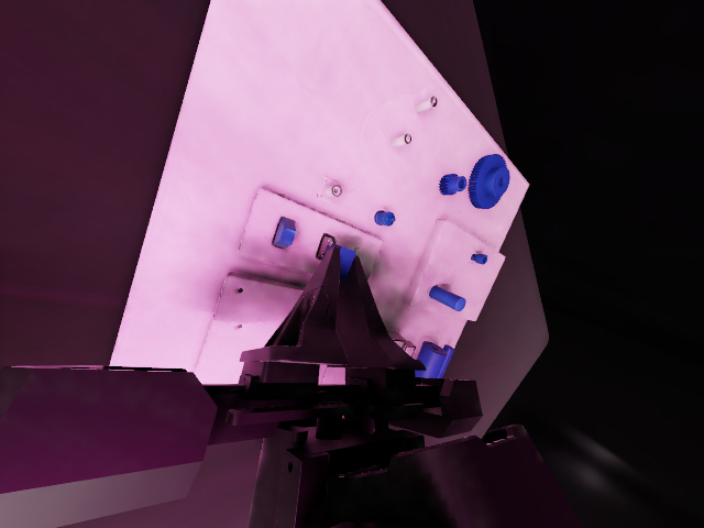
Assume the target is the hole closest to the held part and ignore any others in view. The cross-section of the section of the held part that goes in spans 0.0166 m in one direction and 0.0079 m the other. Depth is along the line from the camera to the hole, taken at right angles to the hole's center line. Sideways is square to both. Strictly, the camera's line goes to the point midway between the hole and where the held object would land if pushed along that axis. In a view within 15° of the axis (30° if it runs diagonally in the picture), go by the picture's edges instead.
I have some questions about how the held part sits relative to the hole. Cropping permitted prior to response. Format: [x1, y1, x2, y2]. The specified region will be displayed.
[250, 190, 370, 310]
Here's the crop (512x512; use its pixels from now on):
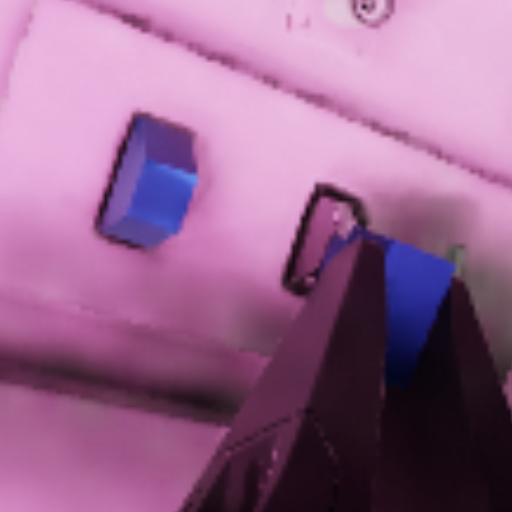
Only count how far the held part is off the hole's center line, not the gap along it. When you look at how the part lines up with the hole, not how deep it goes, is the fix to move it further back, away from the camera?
Yes
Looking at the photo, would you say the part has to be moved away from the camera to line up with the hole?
Yes
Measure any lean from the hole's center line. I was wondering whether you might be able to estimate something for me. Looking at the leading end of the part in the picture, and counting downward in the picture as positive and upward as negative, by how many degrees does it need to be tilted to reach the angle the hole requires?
-3°
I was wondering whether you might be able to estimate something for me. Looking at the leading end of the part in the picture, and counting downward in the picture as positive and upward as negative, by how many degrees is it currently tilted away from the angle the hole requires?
+3°
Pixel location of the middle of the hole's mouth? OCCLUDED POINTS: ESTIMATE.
[327, 246]
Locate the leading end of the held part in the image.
[334, 283]
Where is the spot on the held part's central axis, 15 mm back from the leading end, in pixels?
[369, 300]
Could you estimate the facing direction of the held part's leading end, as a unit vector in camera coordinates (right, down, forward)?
[-0.48, -0.22, 0.85]
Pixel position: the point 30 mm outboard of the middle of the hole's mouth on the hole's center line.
[389, 281]
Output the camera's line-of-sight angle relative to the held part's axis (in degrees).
25°
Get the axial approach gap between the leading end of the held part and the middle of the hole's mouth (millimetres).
19.4 mm
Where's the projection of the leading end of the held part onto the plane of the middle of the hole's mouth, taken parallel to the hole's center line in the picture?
[298, 260]
